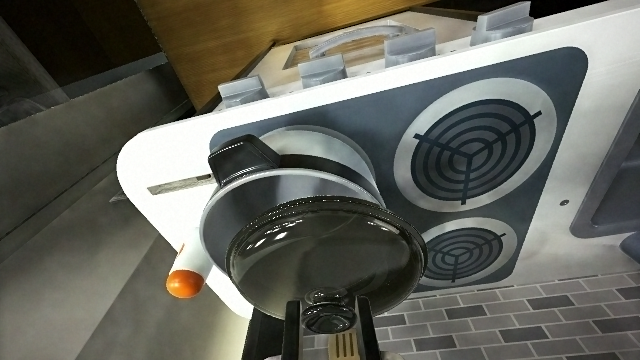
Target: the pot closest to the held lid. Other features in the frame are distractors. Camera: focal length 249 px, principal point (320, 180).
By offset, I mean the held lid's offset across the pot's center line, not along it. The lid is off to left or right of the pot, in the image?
Right
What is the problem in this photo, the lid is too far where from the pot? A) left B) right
B
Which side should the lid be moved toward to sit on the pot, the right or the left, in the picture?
left
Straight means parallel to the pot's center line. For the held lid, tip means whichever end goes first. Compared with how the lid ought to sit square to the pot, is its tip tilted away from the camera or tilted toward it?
Toward it
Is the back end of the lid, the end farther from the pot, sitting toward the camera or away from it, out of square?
Away from it
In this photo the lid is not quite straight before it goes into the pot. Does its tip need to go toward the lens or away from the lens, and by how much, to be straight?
Away from the lens, 2°
